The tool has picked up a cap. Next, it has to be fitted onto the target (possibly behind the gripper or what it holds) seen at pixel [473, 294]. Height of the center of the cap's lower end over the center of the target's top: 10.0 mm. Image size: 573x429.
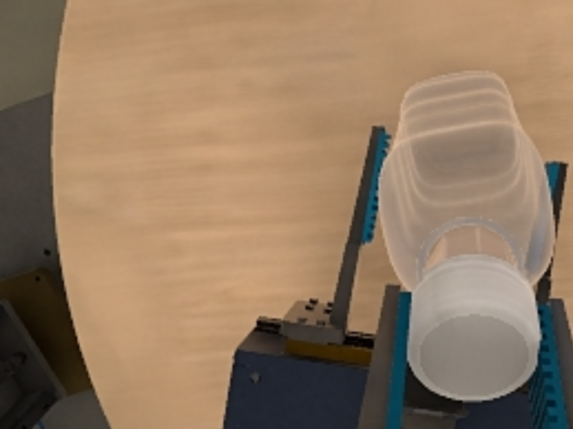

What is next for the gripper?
Swing the cap's tail end 11° towards the camera, pivoting on its leading end. Shift the cap 3.4 mm away from the camera. Then push it straight on.
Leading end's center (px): [472, 300]
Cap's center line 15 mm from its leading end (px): [473, 338]
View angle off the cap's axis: 38°
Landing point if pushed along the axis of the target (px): [471, 284]
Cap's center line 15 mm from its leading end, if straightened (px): [473, 328]
